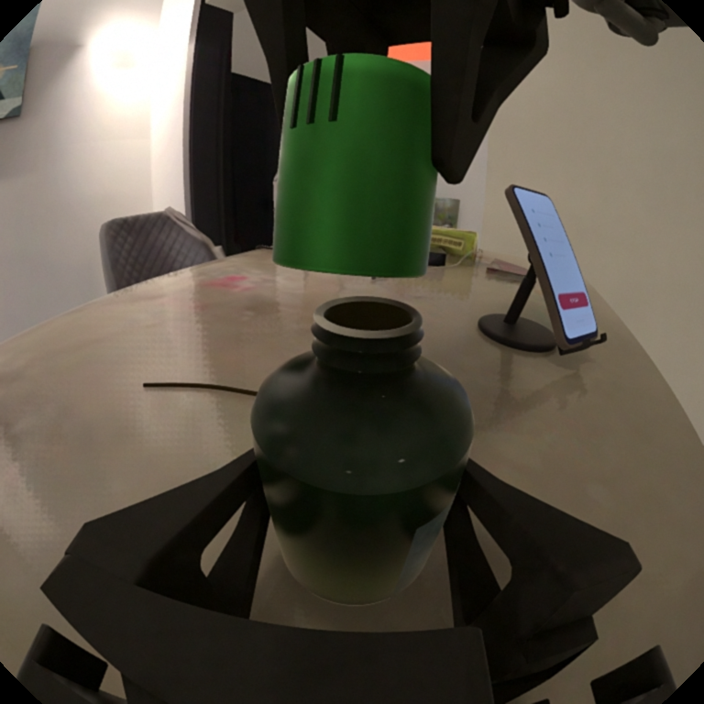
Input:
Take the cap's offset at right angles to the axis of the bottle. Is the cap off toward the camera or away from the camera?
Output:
away from the camera

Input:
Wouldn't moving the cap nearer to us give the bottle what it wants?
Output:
Yes

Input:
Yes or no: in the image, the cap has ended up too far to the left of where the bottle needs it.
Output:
Yes

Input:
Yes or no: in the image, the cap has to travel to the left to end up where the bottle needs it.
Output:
No

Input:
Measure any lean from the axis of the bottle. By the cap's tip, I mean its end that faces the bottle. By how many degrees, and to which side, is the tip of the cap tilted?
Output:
3° to the left

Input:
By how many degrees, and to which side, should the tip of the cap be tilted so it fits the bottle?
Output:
3° to the right

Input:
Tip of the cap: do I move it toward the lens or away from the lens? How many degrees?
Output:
Away from the lens, 6°

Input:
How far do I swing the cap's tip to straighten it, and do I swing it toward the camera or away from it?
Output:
6°, away from the camera

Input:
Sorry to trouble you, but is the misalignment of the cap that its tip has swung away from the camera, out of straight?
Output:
No
